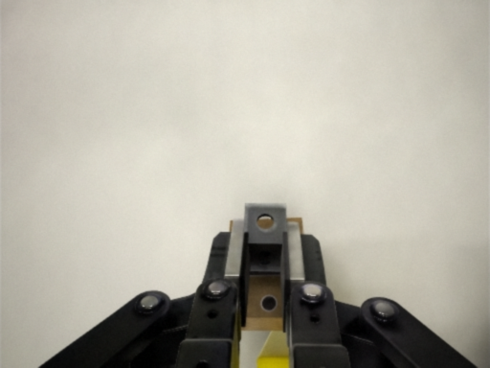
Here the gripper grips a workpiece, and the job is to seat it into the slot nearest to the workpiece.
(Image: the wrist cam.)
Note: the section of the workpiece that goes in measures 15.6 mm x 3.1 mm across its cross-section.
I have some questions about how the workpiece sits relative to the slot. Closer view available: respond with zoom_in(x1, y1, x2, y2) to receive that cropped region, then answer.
zoom_in(210, 210, 310, 310)
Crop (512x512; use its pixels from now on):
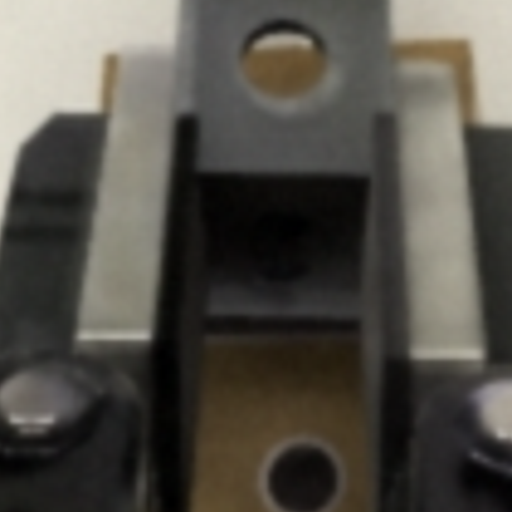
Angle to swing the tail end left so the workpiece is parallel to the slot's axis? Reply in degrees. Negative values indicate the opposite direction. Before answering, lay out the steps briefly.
Leading end at [282, 298]
20 mm back along its center line: [283, 193]
If it were straight, that would be at [242, 195]
The difference has a component of 38.9 px right
At about 13.78 px/mm, that's 38.9 / 13.78 = 2.8 mm
Its tail end leans asin(2.8 / 20) = 8° that way, so its leading end points left
So: 8
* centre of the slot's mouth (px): [306, 300]
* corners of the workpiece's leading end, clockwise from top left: [187, 278], [379, 282], [379, 318], [185, 315]
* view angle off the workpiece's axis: 22°
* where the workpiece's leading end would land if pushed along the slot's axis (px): [287, 310]
